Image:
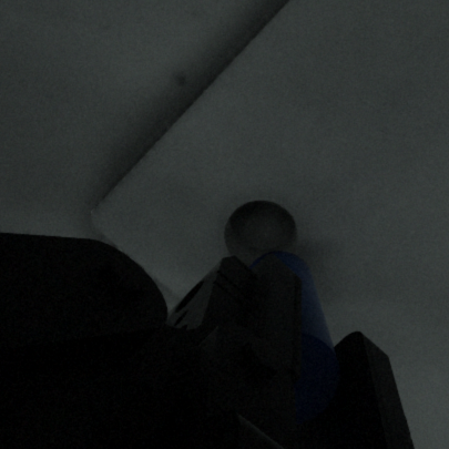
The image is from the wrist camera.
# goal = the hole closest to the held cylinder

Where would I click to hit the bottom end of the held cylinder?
(278, 283)
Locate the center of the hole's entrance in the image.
(261, 235)
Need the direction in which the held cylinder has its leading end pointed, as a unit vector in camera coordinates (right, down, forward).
[-0.13, -0.19, 0.97]
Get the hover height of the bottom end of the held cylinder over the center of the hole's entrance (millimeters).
5 mm
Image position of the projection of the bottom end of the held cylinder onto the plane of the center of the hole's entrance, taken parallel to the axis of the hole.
(278, 276)
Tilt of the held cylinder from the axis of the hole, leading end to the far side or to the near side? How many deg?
far side, 5 degrees
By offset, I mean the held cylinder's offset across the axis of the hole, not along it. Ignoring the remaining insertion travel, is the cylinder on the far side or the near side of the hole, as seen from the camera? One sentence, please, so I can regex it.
It is on the far side.
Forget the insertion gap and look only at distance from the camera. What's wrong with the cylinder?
Too far from the camera.
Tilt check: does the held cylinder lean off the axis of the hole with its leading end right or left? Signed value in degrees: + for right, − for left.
-3
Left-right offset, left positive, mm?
-5 mm
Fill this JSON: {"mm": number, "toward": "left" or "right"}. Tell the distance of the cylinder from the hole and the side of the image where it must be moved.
{"mm": 5, "toward": "left"}
